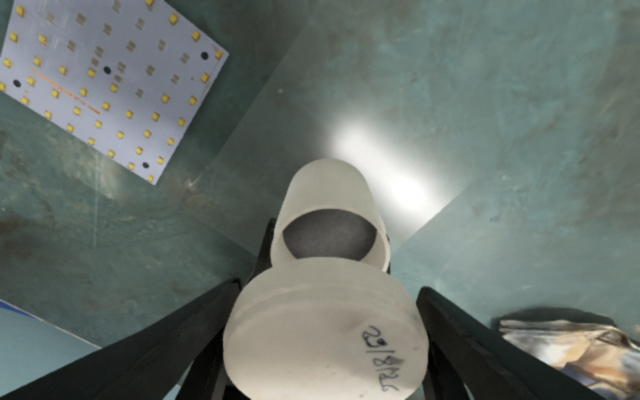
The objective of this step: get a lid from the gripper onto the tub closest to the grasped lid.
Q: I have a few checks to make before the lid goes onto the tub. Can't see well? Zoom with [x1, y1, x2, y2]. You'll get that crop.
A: [160, 60, 500, 400]
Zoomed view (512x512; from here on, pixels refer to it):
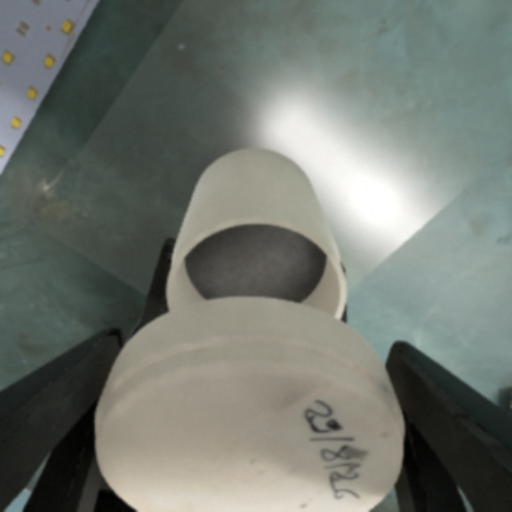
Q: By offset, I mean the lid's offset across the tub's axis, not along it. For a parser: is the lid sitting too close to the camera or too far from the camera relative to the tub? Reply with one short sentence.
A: It is too far from the camera.
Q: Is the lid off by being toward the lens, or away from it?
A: Away from the lens, 4 mm.
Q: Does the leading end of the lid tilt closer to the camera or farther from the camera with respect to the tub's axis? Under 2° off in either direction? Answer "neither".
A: closer
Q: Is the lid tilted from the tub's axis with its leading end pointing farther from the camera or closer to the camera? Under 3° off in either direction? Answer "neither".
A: closer
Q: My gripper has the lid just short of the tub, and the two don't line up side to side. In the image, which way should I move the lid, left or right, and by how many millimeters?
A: Right, 2 mm
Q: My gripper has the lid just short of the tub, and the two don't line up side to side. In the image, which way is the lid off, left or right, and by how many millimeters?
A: Left, 2 mm
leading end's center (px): (248,399)
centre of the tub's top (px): (256,298)
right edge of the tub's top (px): (347,297)
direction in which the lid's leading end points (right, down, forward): [0.03, -0.49, 0.87]
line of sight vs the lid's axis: 54°
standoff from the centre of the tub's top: 3.2 cm
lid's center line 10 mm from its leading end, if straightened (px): (248,439)
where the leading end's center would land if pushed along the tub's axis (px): (248,310)
